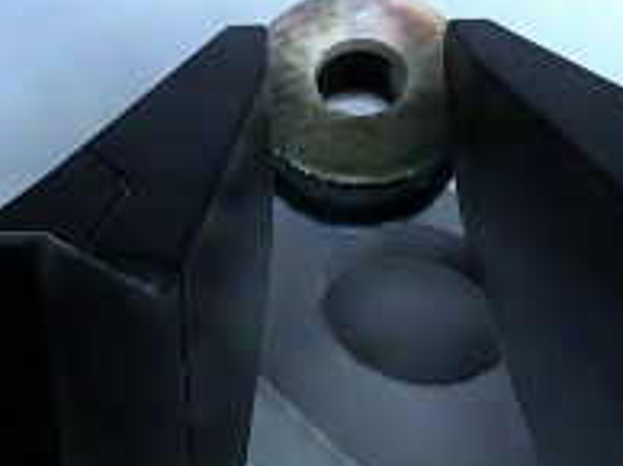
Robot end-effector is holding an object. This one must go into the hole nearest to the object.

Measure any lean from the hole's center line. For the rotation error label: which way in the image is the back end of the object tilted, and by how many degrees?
Left, 3°
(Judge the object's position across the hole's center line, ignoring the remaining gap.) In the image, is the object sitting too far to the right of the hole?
No
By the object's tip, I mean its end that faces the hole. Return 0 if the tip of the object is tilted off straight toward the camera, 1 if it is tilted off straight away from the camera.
1
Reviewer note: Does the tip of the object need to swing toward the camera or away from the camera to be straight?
The tip needs to swing 18° toward the camera.
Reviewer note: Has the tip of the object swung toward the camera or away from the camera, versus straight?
The tip has swung 18° away from the camera.
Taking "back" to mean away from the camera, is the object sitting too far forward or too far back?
too far forward
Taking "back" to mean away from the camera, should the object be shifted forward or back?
back
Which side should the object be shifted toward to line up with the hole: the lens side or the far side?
the far side
